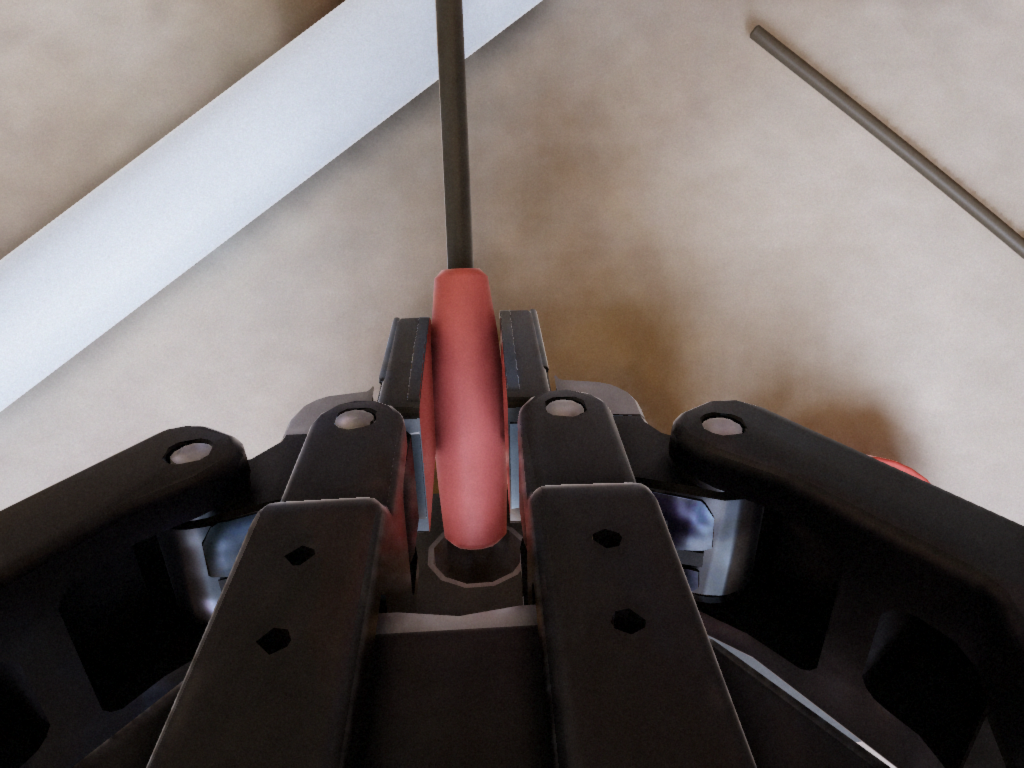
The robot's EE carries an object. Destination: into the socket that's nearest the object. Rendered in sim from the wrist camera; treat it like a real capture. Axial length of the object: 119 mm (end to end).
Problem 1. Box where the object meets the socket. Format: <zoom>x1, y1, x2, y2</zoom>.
<zoom>360, 290, 730, 660</zoom>
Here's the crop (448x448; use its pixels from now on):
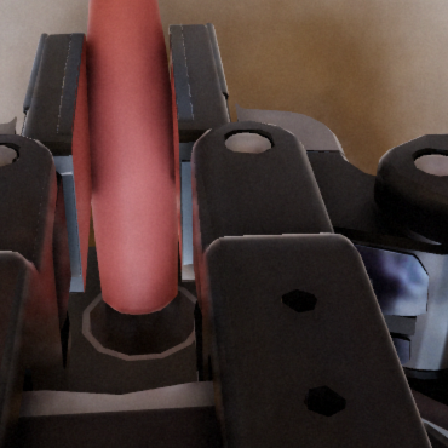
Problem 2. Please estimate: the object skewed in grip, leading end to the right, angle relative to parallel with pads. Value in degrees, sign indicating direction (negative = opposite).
+1
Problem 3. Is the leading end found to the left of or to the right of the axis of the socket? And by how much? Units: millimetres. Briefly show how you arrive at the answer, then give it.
Leading end at [140, 306], socket at [143, 317]
Gap along the axis ≈ 2.8 mm
Pushed straight in, it lands at [141, 320]
Its miss has a component of 2.3 px to the left
Scale that way ≈ 6.3 px/mm
Offset = 2.3 / 6.3 = 0.4 mm
Final answer: 0.4 mm left
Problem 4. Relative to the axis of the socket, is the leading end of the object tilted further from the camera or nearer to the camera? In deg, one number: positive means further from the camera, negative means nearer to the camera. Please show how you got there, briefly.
If it were straight, the object would be seen about 52° from end-on
It's seen about 72° from end-on
Its rear end leans 72 - 52 = 20° further from the camera, so its leading end points nearer to the camera
Final answer: -20
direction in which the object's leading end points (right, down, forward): [0.04, 0.99, 0.09]
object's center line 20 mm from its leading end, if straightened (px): [133, 195]
